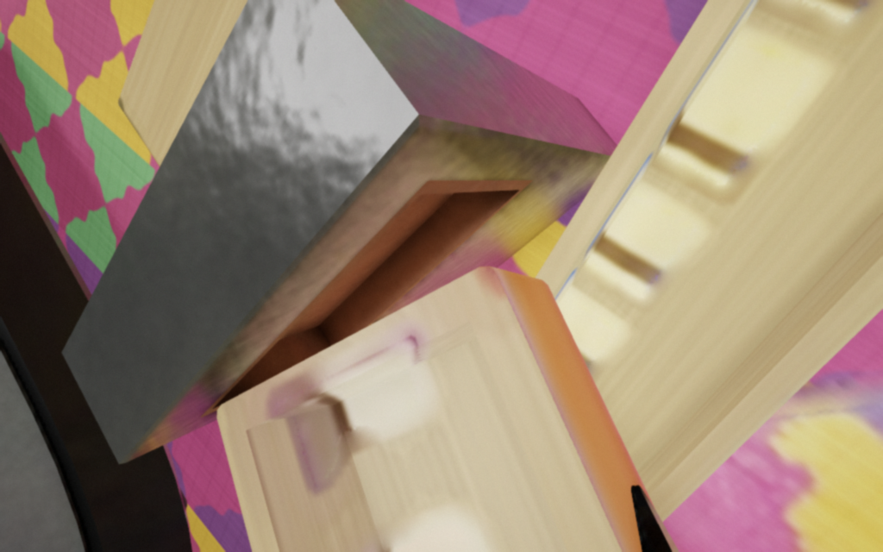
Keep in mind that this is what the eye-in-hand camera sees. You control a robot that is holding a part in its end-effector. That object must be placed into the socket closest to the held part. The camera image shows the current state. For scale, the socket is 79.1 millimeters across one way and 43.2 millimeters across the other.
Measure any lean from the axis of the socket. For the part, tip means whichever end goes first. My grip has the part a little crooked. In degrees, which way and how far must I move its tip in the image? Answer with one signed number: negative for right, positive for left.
13°

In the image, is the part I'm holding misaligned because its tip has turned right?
Yes

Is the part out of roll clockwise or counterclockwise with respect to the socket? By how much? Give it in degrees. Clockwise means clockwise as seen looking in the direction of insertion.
11° clockwise

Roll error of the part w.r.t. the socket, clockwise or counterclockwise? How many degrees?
11° clockwise

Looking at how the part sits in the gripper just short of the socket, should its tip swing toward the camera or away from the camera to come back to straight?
Its tip should swing 3° toward the camera.

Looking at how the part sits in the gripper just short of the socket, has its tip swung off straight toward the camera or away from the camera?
Its tip has swung 3° away from the camera.
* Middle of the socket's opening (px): [364, 301]
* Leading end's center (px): [384, 339]
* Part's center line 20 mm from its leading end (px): [414, 420]
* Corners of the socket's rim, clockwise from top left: [420, 194], [520, 189], [336, 353], [211, 409]
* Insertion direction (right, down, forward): [-0.57, -0.81, 0.17]
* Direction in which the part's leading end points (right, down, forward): [-0.37, -0.89, 0.25]
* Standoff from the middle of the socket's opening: 10 mm
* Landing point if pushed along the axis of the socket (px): [362, 305]
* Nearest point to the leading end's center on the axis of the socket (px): [387, 335]
